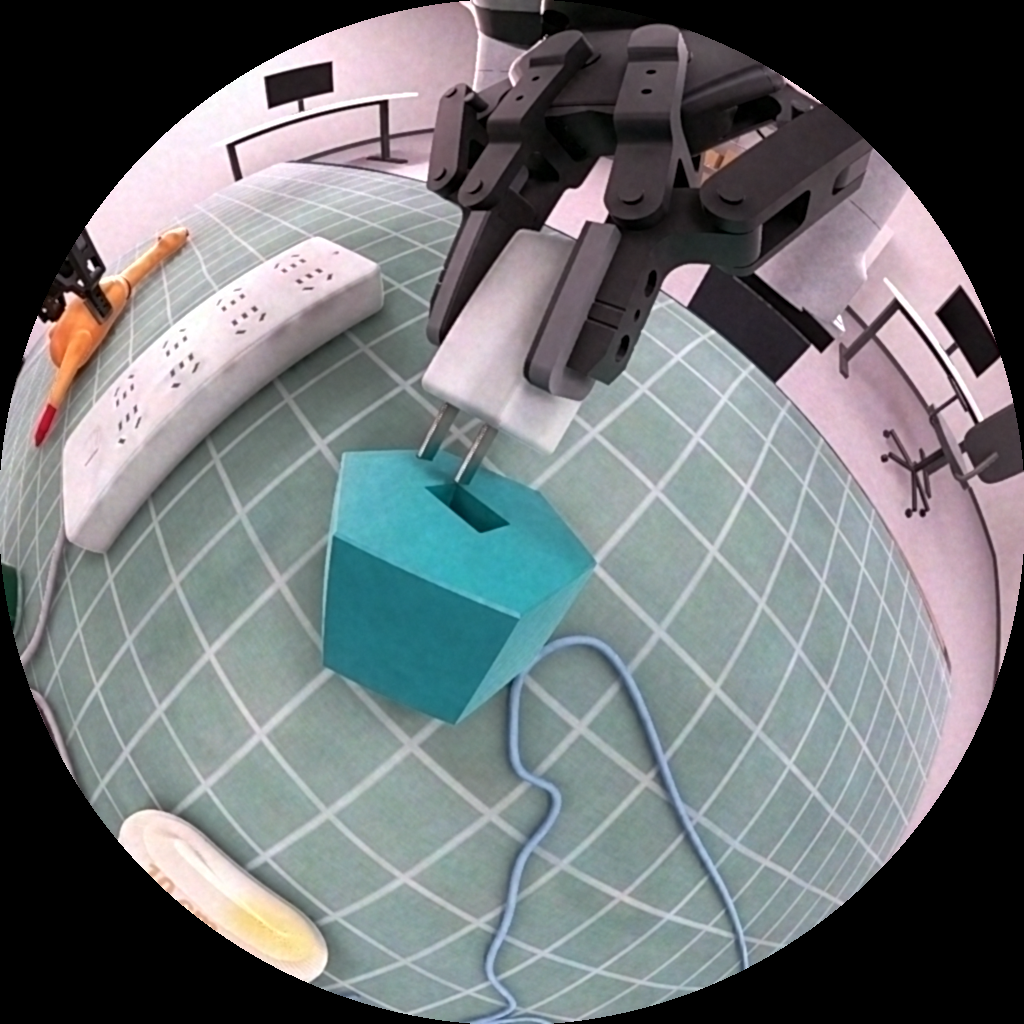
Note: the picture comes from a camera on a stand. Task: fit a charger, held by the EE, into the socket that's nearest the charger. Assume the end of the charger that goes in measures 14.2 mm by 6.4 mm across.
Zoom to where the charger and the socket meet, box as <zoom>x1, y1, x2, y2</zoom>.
<zoom>230, 260, 600, 630</zoom>
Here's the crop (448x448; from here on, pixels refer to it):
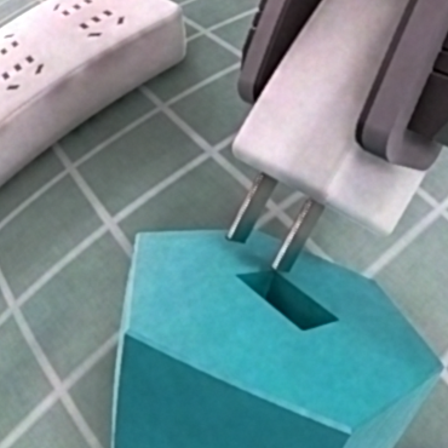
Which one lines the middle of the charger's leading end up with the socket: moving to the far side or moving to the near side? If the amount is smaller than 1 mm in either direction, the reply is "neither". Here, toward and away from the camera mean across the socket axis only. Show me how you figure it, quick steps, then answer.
Leading end at (256, 255), socket at (286, 297)
Gap along the axis ≈ 2.1 mm
Pushed straight in, it lands at (253, 264)
Its miss has a component of 19.3 px to the far side
Scale that way ≈ 2.11 px/mm
Offset = 19.3 / 2.11 = 9.1 mm
Final answer: near side
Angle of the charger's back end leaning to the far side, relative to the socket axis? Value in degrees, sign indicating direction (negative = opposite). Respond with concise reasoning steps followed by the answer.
If it were straight, the charger would be seen about 68° from end-on
It's seen about 80° from end-on
Its back end leans 80 - 68 = 12° to the far side, so its leading end points to the near side
Final answer: 12
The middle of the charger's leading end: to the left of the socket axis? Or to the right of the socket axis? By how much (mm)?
8.4 mm left
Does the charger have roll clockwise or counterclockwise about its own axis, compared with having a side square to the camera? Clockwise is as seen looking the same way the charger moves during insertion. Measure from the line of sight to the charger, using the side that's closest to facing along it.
clockwise
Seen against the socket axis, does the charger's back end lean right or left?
right
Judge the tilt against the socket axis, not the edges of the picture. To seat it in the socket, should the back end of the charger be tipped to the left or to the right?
left
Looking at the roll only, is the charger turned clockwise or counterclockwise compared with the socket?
counterclockwise
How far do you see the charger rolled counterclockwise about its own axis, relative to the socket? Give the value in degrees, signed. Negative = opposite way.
8
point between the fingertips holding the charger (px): (342, 99)
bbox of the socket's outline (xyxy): [234, 269, 340, 331]
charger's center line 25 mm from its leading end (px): (315, 147)
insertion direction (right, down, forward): [-0.38, 0.83, 0.41]
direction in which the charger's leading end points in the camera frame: [-0.49, 0.85, 0.18]
